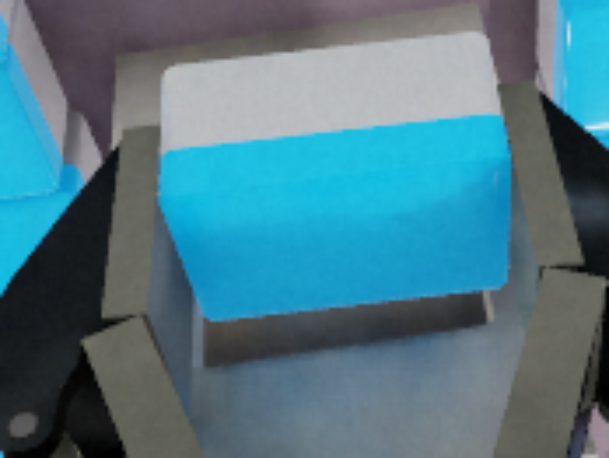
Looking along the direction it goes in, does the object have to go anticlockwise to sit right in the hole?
Yes
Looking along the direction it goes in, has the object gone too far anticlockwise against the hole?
No
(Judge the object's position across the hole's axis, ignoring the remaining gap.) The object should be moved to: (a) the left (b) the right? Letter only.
a
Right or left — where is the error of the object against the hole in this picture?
Right
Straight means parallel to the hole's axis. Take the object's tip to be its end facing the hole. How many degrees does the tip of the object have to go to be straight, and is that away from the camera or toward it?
4°, toward the camera
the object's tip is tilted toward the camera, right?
no
